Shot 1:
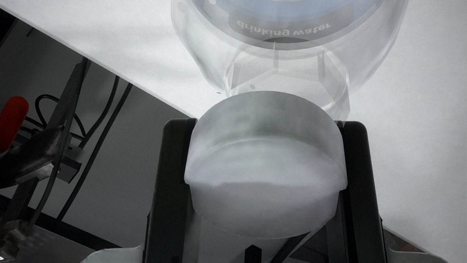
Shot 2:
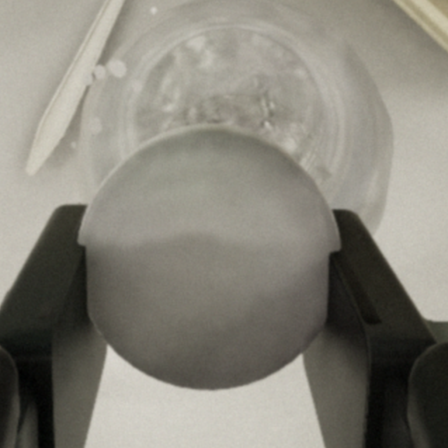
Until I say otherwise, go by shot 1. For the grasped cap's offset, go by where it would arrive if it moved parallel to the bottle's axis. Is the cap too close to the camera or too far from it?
Too far
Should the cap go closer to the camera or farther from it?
Closer
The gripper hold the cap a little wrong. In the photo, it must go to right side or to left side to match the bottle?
Right side
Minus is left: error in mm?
-3.7 mm
